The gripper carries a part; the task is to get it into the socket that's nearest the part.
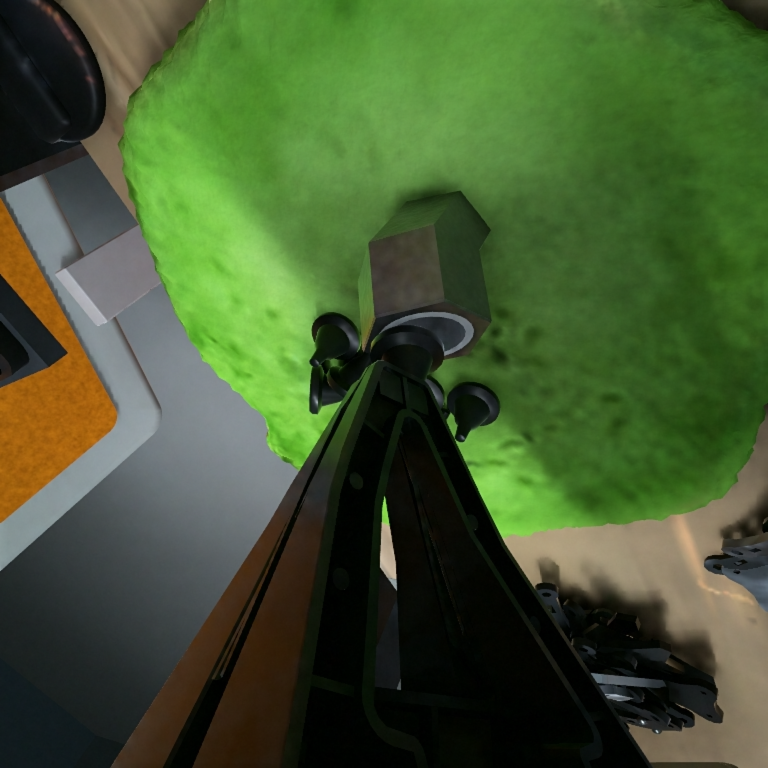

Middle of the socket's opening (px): (425, 337)
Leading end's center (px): (407, 346)
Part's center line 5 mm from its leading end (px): (407, 365)
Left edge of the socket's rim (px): (385, 342)
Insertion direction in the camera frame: [-0.08, -0.91, 0.42]
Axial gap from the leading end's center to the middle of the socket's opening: 0.2 cm
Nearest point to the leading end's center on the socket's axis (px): (426, 346)
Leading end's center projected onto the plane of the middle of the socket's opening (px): (406, 338)
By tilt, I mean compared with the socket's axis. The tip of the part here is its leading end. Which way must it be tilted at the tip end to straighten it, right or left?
left
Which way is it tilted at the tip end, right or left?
right
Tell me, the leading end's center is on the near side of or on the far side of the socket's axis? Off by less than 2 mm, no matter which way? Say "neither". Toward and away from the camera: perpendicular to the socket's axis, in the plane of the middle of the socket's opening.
neither
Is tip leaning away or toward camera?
away
